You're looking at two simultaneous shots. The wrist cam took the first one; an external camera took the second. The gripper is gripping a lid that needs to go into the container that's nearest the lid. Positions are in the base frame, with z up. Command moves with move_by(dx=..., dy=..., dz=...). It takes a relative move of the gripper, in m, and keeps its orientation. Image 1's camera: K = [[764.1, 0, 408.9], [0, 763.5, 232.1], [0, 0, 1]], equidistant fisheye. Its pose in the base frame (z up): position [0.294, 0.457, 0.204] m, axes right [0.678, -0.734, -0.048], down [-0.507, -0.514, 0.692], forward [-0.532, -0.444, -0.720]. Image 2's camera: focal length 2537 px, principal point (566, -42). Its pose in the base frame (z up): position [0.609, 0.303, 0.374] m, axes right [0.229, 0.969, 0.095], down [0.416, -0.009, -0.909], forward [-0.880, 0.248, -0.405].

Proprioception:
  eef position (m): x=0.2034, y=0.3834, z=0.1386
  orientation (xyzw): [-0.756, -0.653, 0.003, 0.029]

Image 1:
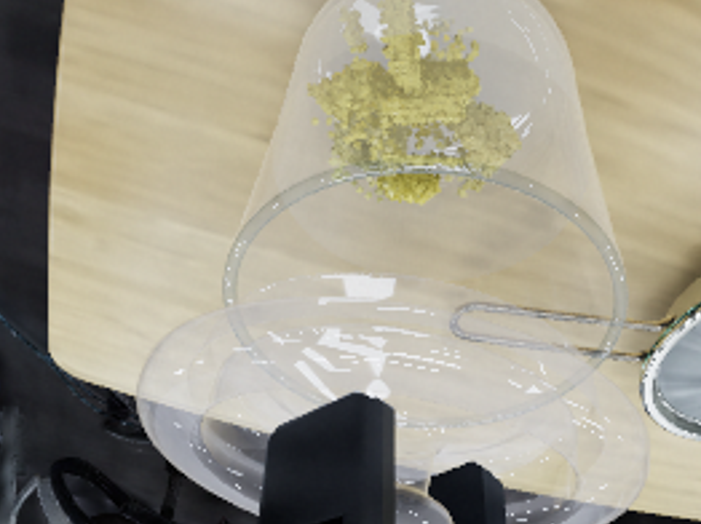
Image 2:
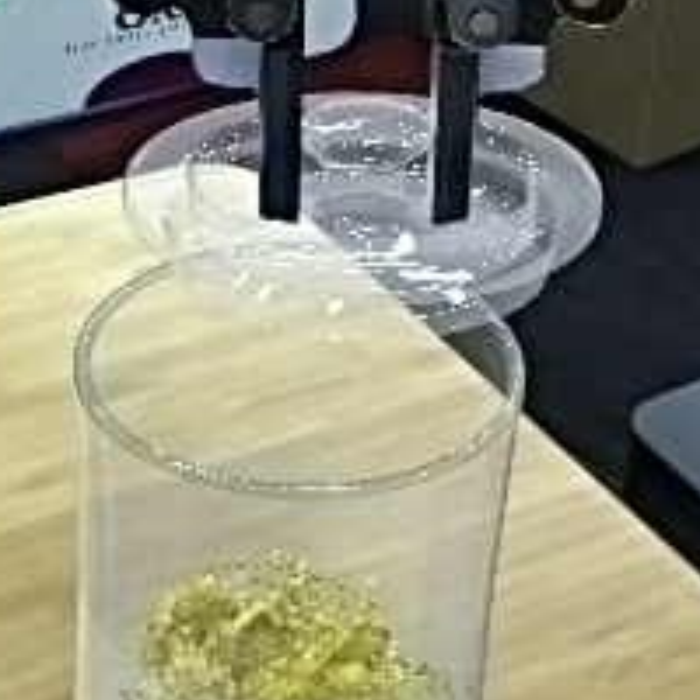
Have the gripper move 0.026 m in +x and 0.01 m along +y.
move_by(dx=0.0260, dy=0.0100, dz=0.0000)
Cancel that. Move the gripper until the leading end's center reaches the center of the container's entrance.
move_by(dx=-0.0047, dy=-0.0093, dz=-0.0234)
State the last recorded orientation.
[-0.756, -0.653, 0.003, 0.029]
